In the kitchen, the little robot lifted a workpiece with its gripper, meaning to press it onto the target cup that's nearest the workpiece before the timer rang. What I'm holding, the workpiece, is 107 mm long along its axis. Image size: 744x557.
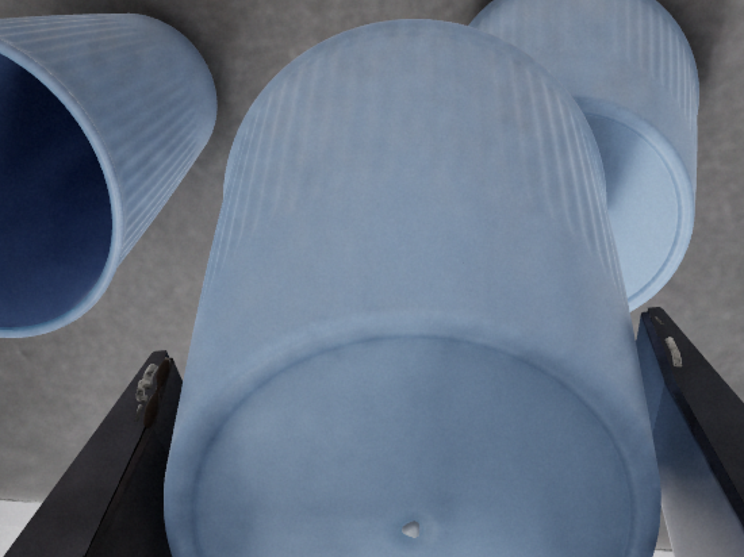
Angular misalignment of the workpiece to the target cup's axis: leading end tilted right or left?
left
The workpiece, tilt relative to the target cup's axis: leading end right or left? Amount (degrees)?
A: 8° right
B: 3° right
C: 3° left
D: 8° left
D
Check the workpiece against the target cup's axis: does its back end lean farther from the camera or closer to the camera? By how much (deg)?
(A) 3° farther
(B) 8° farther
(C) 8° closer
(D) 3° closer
D
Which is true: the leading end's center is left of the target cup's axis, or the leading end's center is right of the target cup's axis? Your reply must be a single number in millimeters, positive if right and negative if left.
-34
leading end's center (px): (414, 214)
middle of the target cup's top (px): (566, 220)
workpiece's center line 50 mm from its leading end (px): (413, 313)
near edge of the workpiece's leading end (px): (447, 20)
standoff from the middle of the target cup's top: 9 mm
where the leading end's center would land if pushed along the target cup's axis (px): (420, 200)
